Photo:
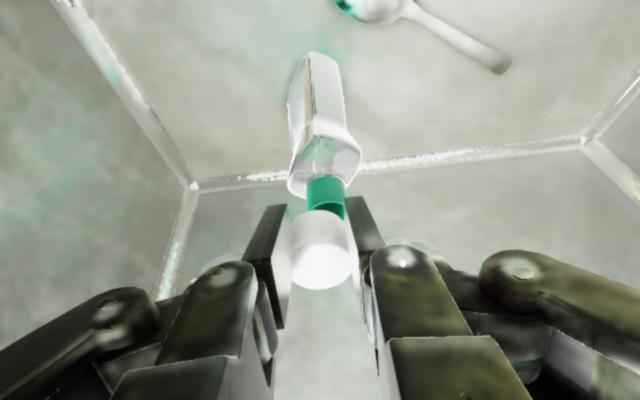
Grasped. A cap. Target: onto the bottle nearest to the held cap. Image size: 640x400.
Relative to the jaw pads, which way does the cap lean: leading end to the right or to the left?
left

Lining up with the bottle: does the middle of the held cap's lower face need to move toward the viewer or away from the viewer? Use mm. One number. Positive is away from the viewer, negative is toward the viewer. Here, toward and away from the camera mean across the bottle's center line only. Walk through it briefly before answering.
Leading end at (316,233), bottle at (328,214)
Gap along the axis ≈ 17.7 mm
Pushed straight on, it lands at (313,199)
Its miss has a component of 17.0 px toward the viewer
Scale that way ≈ 1.32 px/mm
Offset = 17.0 / 1.32 = 12.9 mm
Answer: 12.9

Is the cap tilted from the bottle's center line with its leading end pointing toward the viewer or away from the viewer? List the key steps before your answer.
If it were straight, the cap would be seen about 58° from end-on
It's seen about 41° from end-on
Its tail end leans 58 - 41 = 17° toward the viewer, so its leading end points away from the viewer
Answer: away
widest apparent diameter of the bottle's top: 42 px
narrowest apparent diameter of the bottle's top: 24 px
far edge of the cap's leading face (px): (319,254)
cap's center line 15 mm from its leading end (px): (320,261)
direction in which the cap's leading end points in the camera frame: [-0.09, -0.56, 0.82]
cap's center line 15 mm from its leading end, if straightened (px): (320,269)
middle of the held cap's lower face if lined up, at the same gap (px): (333,247)
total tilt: 17 deg
